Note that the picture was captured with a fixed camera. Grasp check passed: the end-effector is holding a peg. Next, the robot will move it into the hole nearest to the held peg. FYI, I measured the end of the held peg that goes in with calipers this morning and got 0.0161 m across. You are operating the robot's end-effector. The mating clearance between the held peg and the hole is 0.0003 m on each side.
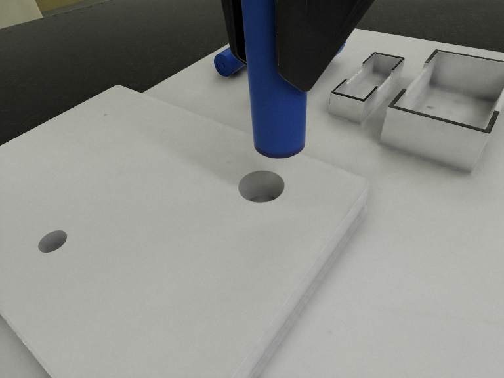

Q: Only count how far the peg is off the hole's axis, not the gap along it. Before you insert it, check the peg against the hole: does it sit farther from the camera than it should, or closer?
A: Closer
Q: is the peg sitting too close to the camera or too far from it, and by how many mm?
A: too close to the camera, 4.4 mm
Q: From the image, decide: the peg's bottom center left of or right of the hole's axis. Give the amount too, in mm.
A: Right, 6.9 mm
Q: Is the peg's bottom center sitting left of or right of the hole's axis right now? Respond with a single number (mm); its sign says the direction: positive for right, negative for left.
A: 6.9
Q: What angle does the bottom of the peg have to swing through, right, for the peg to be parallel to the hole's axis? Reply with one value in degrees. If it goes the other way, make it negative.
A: 0
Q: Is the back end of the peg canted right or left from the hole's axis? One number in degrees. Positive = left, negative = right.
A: 0
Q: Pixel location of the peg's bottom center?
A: (279, 143)
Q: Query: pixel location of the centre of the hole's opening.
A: (261, 185)
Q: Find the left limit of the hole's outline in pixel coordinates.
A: (238, 186)
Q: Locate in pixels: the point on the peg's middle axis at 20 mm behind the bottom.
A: (278, 83)
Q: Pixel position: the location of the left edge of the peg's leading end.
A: (253, 145)
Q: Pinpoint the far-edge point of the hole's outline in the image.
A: (260, 170)
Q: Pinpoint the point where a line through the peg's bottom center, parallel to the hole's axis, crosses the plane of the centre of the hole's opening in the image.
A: (280, 193)
